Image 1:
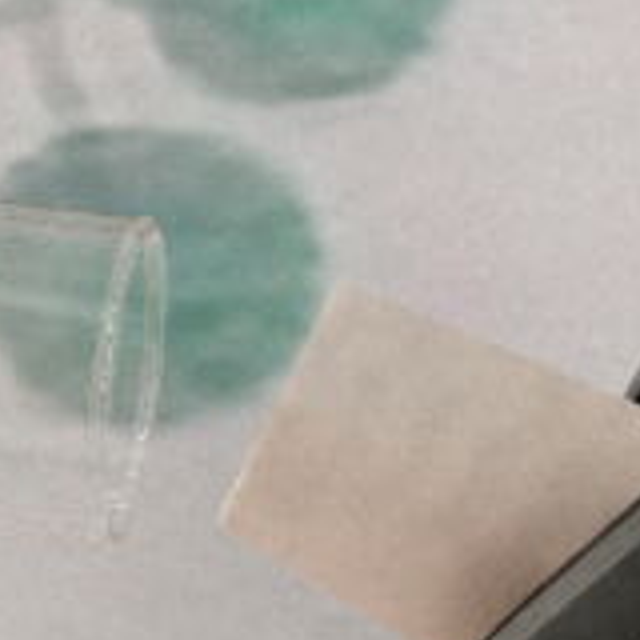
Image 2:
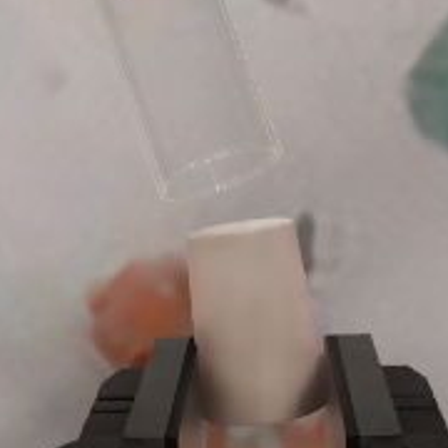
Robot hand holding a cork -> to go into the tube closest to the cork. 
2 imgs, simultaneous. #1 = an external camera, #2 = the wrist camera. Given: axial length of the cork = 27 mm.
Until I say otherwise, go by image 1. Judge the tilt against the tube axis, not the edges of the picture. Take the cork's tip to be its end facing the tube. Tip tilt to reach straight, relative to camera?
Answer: 5.3° away from the camera.
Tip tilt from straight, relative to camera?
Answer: 5.3° toward the camera.
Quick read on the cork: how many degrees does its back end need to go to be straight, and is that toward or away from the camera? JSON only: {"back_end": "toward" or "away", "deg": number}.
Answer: {"back_end": "toward", "deg": 5.3}
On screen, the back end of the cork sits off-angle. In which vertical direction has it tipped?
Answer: Down
